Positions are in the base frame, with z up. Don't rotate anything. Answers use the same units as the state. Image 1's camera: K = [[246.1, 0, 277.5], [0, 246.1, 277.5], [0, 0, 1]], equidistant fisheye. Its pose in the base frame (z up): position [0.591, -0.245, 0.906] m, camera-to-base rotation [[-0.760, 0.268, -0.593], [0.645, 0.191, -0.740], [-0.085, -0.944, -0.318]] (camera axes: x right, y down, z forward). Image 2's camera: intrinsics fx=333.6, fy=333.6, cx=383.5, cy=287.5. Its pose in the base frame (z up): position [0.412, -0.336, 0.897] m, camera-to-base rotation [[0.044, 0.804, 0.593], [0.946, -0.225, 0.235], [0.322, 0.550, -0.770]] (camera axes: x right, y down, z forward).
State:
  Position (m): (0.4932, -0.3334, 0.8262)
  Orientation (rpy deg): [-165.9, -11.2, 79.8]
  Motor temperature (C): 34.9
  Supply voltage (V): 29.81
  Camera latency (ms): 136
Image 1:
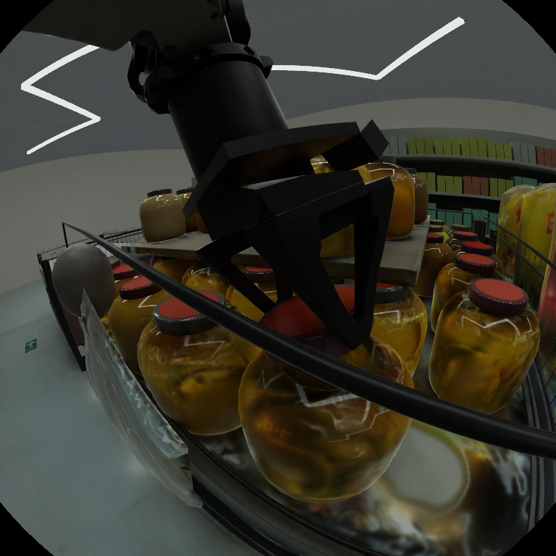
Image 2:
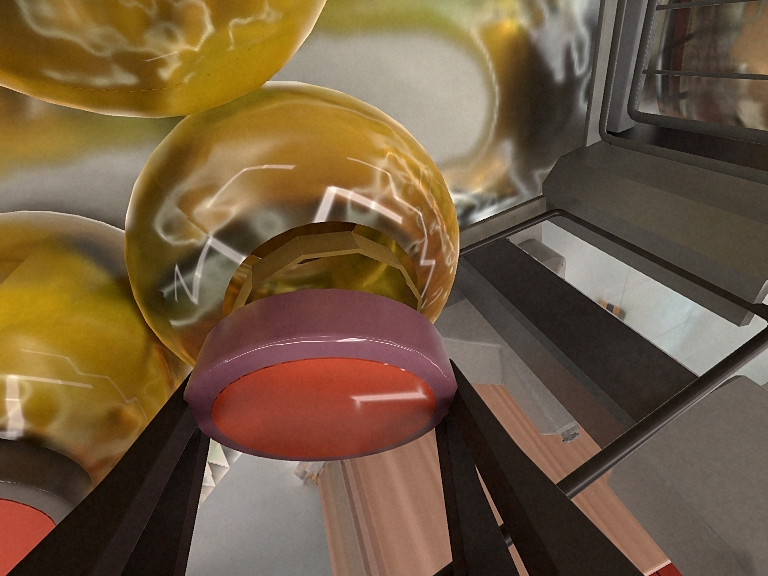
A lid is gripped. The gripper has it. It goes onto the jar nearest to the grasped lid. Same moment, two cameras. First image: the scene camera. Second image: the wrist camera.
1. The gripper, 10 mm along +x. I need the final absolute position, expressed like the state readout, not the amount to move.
(0.5032, -0.3334, 0.8262)

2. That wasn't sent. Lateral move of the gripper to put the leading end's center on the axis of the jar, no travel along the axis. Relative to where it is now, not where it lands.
(-0.0048, 0.0046, 0.0000)
